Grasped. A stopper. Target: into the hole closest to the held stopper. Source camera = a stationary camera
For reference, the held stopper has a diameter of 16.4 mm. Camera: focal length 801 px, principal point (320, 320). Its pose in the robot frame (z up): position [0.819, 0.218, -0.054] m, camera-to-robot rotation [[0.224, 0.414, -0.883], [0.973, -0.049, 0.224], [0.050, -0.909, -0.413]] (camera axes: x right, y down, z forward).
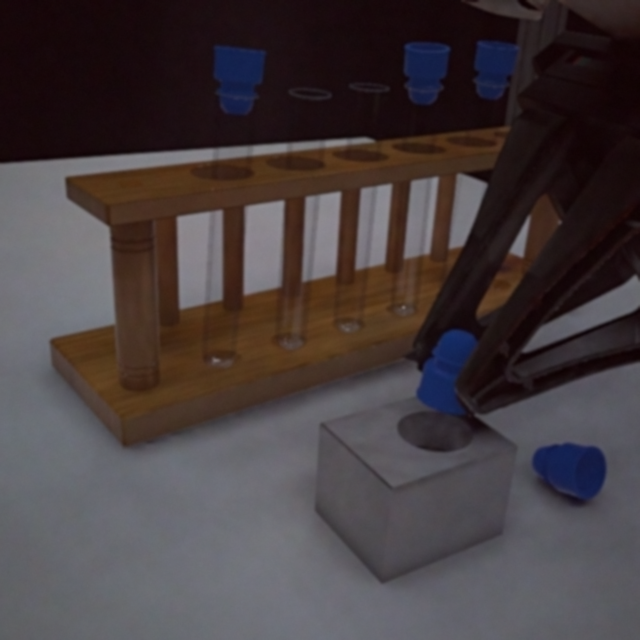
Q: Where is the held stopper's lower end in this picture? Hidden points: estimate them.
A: (444, 399)

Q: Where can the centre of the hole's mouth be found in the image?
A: (434, 430)

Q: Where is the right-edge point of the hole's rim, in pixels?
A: (473, 436)

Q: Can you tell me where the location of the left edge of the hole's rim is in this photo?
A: (397, 425)

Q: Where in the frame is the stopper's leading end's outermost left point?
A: (415, 392)

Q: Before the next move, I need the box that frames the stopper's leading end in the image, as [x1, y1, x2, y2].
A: [415, 386, 473, 414]

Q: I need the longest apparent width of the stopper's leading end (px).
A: 59 px

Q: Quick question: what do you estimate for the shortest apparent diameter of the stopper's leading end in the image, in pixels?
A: 24 px

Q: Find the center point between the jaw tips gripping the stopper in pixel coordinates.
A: (443, 380)

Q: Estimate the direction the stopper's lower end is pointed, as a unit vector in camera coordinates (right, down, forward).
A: [-0.18, 0.92, 0.35]

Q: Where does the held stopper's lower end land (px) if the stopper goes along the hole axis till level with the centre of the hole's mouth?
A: (441, 422)

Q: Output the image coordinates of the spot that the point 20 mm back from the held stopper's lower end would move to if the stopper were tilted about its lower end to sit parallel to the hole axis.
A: (452, 335)

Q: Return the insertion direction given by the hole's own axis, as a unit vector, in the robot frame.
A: [0.00, 0.00, -1.00]

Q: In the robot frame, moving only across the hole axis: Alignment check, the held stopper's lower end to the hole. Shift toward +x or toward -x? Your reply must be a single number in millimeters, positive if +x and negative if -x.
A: 3.9

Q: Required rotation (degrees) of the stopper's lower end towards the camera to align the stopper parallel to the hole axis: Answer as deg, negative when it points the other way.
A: -5

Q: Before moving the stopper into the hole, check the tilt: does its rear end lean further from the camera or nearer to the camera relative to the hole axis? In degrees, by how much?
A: further, 5°

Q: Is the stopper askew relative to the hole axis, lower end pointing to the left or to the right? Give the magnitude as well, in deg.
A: left, 7°

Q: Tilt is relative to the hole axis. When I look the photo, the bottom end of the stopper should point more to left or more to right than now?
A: right

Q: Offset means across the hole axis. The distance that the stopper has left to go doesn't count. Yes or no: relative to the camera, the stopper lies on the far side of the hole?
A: Yes

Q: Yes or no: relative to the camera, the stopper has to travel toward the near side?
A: Yes

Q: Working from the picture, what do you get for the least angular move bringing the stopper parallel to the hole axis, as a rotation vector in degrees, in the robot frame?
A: [8, 2, 0]
